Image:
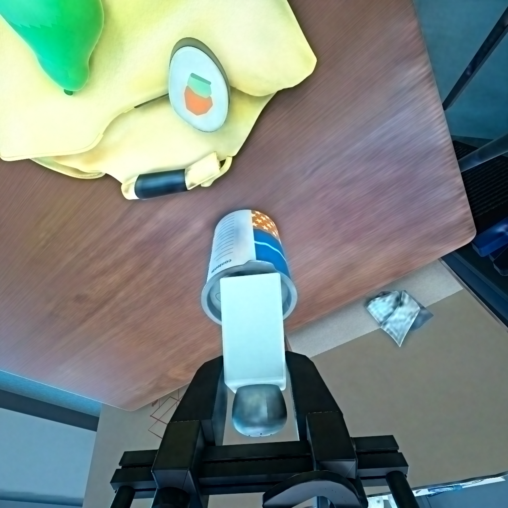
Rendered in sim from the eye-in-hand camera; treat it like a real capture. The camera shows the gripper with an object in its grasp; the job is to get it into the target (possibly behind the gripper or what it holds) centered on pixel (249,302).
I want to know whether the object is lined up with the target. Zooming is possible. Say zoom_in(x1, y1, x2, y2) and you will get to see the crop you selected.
zoom_in(50, 170, 350, 470)
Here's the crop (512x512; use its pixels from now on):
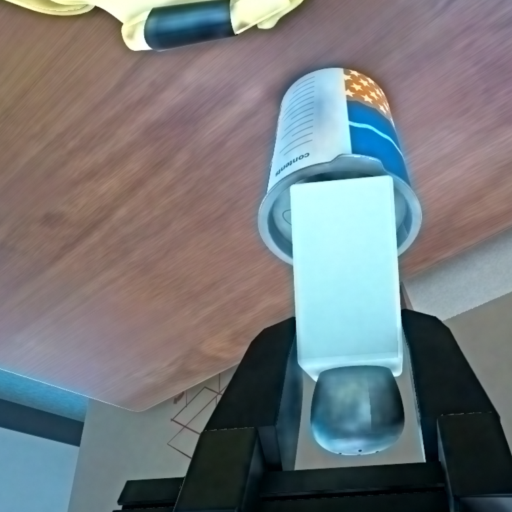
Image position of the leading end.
[345, 204]
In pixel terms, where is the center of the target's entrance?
[340, 226]
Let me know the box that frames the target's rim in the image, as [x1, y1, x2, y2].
[268, 171, 411, 269]
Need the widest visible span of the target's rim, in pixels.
144 px
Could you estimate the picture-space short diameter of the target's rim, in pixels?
97 px
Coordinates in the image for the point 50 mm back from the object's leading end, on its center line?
[353, 353]
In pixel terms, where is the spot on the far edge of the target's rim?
[342, 269]
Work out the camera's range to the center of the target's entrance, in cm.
17.0 cm
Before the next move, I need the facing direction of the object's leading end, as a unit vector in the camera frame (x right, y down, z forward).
[-0.05, -0.78, 0.62]
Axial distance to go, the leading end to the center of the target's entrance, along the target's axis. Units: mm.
5.2 mm
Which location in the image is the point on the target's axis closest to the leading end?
[340, 236]
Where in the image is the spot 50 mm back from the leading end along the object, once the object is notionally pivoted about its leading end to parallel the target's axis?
[353, 336]
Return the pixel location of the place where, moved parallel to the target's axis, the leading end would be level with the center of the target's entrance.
[345, 195]
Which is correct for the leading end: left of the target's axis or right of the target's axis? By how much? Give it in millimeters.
right, 2.5 mm
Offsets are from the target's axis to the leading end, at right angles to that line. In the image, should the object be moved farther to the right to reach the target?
No
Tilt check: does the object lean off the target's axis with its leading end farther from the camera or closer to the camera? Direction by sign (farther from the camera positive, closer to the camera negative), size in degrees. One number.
-14
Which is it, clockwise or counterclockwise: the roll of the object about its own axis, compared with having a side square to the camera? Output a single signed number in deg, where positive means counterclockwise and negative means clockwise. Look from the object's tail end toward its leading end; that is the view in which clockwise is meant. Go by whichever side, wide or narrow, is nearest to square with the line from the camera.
4
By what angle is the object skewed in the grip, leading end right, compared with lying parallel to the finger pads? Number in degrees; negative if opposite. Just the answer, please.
0
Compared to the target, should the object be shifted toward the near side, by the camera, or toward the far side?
Toward the far side, 17.4 mm.
